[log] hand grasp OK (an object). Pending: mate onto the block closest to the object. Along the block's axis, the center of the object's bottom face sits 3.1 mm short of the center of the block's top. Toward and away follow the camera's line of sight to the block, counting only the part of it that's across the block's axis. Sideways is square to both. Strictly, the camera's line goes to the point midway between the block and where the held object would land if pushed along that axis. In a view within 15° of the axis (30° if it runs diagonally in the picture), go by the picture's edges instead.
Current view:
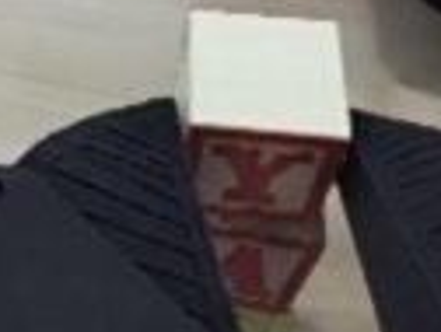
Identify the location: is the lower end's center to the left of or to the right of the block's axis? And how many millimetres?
left, 4.2 mm

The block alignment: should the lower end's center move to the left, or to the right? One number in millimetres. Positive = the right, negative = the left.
+4.2

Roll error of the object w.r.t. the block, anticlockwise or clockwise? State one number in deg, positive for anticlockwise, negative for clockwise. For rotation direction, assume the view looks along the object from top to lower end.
+0.9

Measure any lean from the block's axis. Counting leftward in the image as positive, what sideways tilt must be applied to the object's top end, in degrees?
-4.9°
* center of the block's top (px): (255, 174)
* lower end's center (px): (240, 158)
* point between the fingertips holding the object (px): (260, 93)
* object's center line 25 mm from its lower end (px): (262, 83)
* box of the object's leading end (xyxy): [170, 96, 315, 225]
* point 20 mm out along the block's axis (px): (284, 115)
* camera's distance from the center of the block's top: 23.0 cm
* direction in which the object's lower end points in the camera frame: [-0.02, 0.66, 0.75]
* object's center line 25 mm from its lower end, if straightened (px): (276, 80)
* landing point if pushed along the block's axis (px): (236, 166)
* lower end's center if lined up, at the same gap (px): (259, 166)
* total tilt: 6.8°
